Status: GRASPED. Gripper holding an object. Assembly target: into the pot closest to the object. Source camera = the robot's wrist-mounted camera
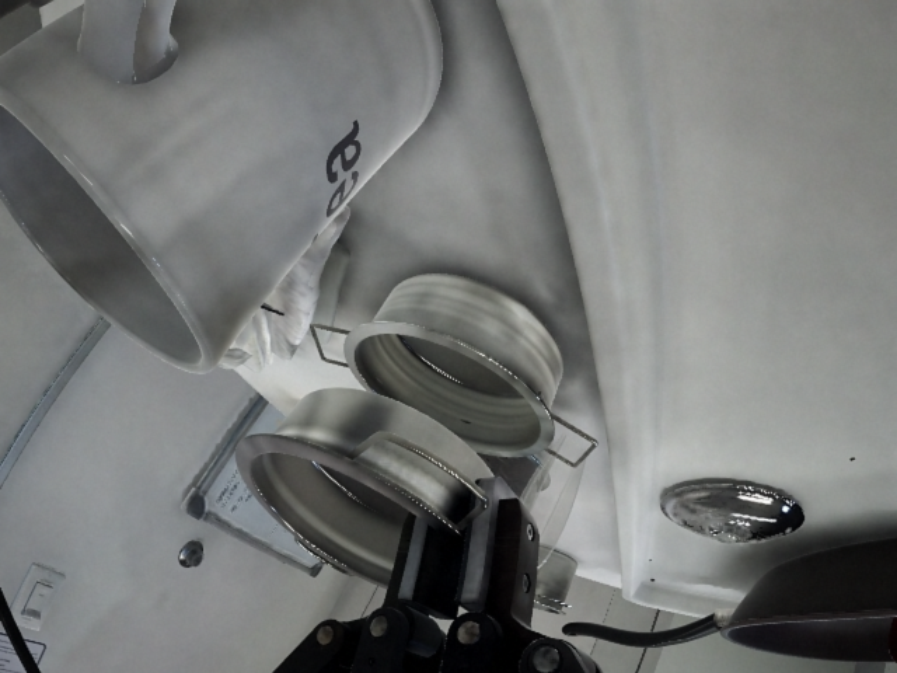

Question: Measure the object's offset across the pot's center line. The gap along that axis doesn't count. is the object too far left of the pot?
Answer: yes
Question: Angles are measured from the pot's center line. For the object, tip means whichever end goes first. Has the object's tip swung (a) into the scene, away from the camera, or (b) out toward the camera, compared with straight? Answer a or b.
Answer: a
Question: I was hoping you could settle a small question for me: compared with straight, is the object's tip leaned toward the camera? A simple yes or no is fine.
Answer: No
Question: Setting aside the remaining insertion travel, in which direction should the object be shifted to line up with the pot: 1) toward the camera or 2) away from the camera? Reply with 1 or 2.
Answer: 2
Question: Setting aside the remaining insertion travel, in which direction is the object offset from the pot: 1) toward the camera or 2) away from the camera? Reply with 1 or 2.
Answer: 1
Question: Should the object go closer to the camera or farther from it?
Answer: Farther
